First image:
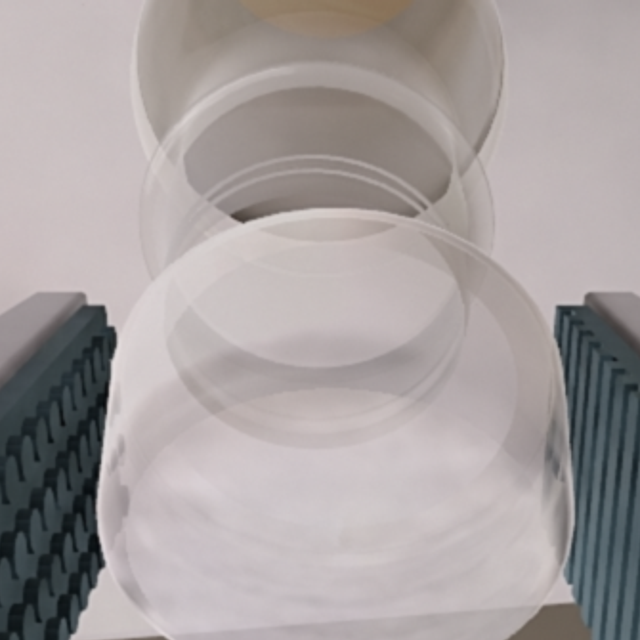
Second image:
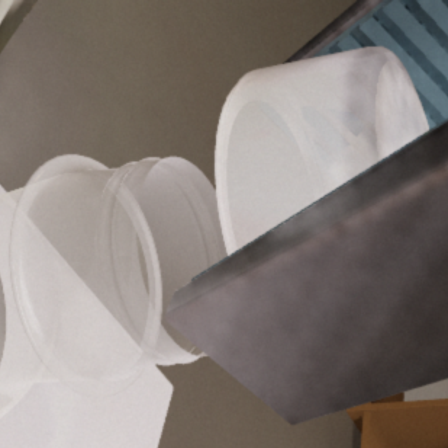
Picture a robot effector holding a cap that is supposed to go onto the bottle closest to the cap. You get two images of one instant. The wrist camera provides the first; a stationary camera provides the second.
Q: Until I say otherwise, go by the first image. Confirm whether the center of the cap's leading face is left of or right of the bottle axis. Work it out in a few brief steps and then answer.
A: Leading end at (338, 401), bottle at (315, 317)
Gap along the axis ≈ 18.7 mm
Pushed straight on, it lands at (338, 294)
Its miss has a component of 22.4 px right
Scale that way ≈ 9.3 px/mm
Offset = 22.4 / 9.3 = 2.4 mm
Answer: right
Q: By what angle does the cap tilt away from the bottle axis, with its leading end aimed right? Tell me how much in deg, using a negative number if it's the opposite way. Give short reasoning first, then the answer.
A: Leading end at (338, 401)
20 mm back along its center line: (335, 552)
If it were straight, that would be at (338, 548)
The difference has a component of 2.4 px left
At about 12.03 px/mm, that's 2.4 / 12.03 = 0.2 mm
Its back end leans asin(0.2 / 20) = 1° that way, so its leading end points right
Answer: 1
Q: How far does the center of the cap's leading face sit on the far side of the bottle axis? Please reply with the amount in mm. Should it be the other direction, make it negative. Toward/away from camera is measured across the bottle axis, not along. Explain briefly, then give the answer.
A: The first image: leading end at (338, 401), bottle at (315, 317)
The second image: leading end at (279, 212), bottle at (176, 258)
Let g be the gap along the axis, d the offset away from the first image's camera, and s the offset to the right in the first image
s ≈ 2.4 mm
In the first image it looks 7.7 mm out along the axis: 0.55 g + 0.84 d - 0.01 s = 7.7
In the second image it looks 16.3 mm out along the axis: 0.87 g + 0.29 d + 0.4 s = 16.3
Solving: g = 18.6 mm, d = -3.0 mm
Answer: -3.0
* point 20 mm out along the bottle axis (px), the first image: (312, 434)
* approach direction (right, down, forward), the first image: [-0.01, -0.70, 0.71]
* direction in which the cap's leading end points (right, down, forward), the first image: [0.00, -0.72, 0.69]
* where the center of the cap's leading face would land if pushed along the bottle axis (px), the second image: (172, 234)
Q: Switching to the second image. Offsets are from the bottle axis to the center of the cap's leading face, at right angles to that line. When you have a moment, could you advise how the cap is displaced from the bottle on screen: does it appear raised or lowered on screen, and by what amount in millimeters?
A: Raised, 3.8 mm
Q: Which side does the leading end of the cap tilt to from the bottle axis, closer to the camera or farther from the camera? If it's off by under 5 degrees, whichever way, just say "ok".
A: ok
